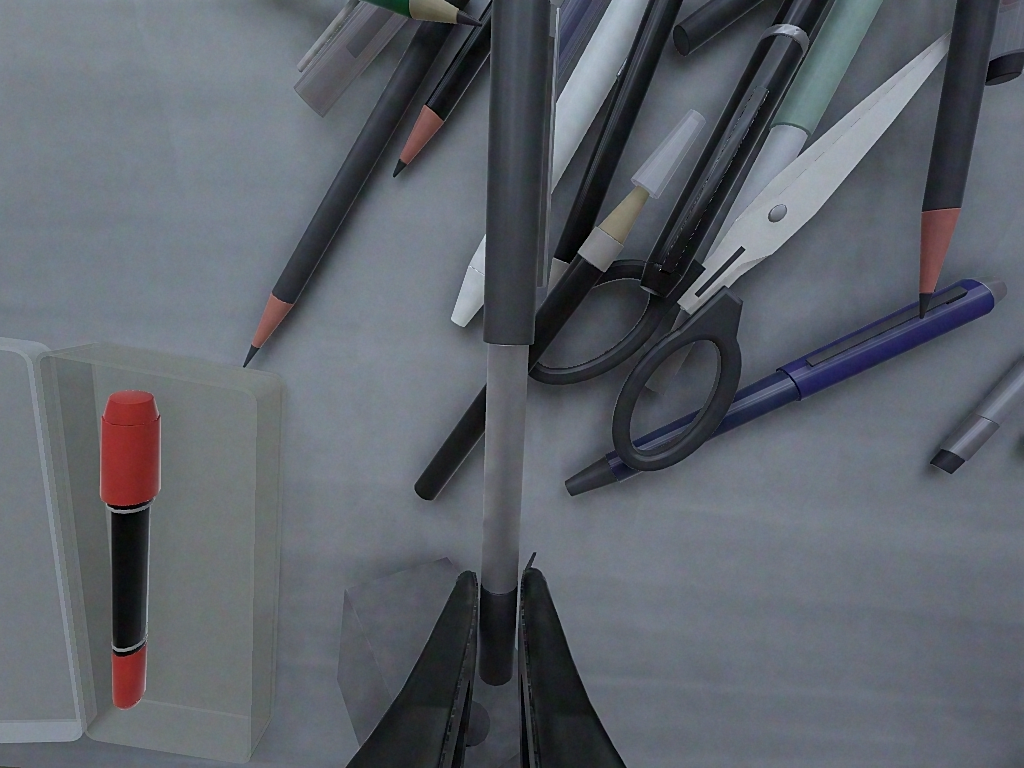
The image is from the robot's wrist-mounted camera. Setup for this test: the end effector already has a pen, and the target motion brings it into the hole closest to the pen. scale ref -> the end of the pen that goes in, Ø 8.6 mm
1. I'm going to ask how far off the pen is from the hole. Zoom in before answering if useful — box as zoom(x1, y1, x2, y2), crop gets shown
zoom(370, 488, 650, 768)
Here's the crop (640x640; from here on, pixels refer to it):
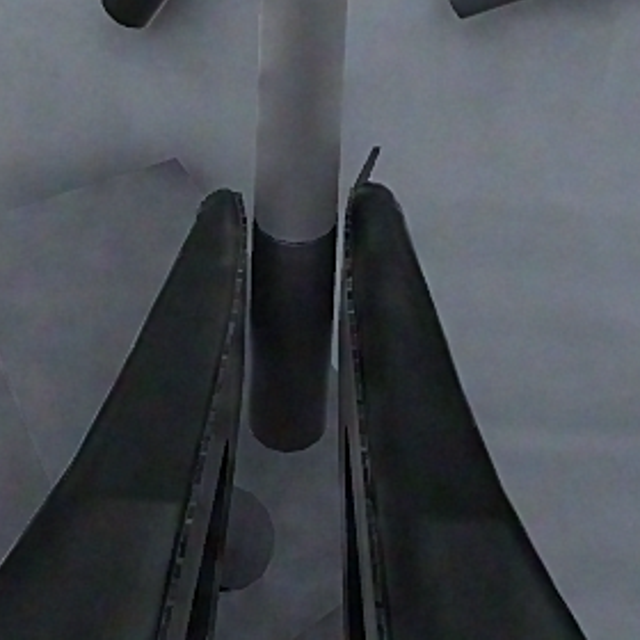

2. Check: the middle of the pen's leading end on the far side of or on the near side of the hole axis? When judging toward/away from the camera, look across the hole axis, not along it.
Near side

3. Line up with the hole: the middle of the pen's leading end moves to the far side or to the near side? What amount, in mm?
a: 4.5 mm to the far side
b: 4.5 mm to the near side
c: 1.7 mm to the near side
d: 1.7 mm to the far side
d

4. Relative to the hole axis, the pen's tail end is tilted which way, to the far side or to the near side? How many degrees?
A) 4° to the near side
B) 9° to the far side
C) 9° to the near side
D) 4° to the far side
D
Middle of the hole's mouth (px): (225, 535)
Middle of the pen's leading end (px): (288, 417)
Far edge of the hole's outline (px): (236, 485)
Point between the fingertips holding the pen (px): (297, 226)
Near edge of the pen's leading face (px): (280, 454)
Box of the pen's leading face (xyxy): [247, 383, 328, 454]
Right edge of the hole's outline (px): (274, 549)
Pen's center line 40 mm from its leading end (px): (301, 63)
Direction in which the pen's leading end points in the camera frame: [-0.04, 0.98, 0.20]
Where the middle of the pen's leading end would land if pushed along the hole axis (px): (256, 560)
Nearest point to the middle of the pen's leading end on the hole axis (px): (254, 393)
